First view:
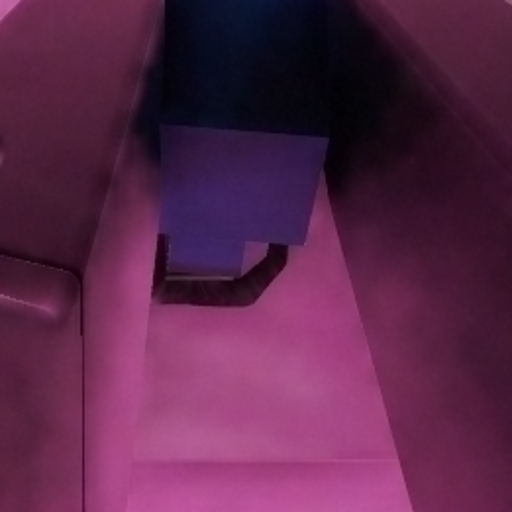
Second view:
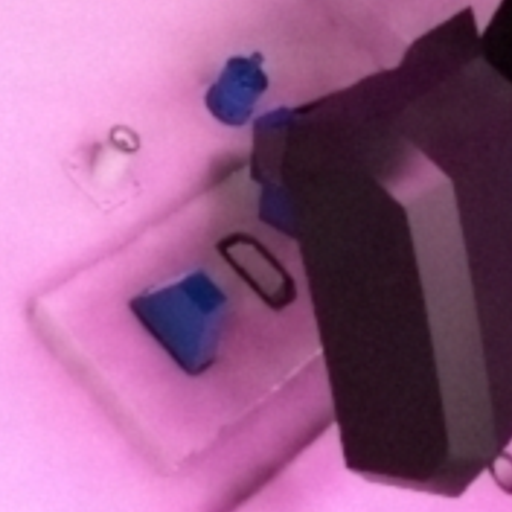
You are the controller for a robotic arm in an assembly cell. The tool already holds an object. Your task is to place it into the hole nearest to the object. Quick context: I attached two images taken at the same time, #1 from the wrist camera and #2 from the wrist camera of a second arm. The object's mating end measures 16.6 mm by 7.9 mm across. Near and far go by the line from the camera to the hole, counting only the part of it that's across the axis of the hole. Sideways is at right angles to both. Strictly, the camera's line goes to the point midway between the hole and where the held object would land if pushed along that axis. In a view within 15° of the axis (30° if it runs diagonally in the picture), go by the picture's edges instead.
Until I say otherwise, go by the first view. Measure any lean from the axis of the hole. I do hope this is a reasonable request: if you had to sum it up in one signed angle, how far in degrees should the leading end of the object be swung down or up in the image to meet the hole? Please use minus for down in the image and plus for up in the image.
+27°
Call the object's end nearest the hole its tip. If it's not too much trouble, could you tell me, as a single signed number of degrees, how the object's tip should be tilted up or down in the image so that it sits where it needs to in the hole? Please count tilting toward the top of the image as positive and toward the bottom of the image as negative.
+27°
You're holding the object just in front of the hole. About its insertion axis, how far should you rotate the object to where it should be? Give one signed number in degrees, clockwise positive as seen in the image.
-5°
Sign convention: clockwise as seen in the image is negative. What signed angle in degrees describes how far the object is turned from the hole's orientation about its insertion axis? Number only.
-5
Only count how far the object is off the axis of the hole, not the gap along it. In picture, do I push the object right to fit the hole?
Yes
